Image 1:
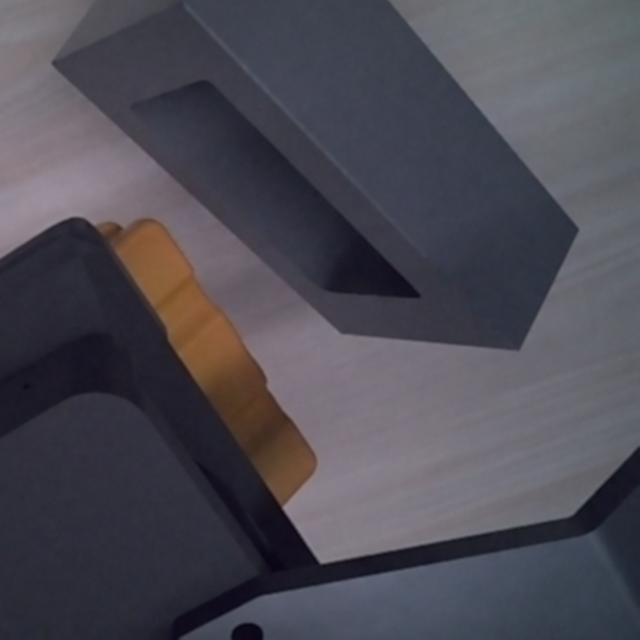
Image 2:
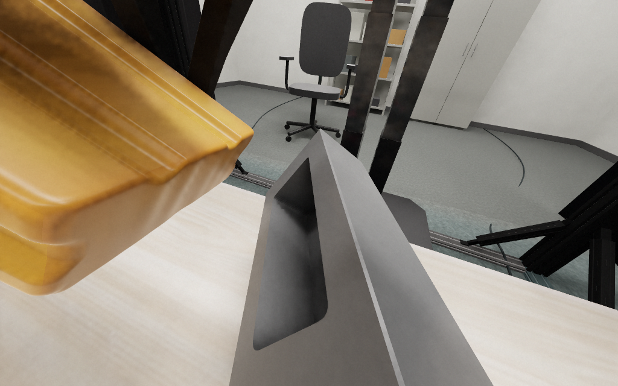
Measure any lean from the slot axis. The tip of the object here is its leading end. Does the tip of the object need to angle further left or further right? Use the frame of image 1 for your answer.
Further left
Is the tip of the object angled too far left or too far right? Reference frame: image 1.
Too far right
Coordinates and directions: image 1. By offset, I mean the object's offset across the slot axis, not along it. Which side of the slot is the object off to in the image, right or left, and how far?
Right, 4.2 mm
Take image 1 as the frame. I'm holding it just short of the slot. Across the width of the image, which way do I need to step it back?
To the left.
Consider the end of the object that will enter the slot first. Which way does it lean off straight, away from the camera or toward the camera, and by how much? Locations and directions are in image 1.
Away from the camera, 5°
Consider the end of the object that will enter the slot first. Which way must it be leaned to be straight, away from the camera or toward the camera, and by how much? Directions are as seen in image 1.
Toward the camera, 5°
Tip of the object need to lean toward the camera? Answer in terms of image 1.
Yes
